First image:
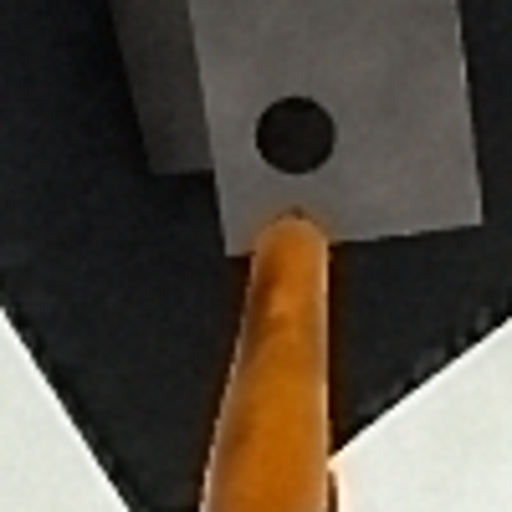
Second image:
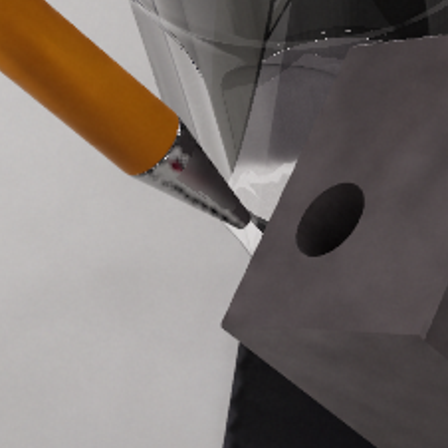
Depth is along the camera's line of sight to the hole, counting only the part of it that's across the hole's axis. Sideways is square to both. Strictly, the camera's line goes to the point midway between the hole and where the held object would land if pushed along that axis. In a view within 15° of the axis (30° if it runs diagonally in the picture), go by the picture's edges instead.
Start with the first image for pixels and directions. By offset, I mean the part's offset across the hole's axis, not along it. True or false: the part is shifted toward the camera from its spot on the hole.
False

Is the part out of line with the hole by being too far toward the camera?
No

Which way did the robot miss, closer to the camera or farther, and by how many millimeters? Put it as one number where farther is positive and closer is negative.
+7.9 mm
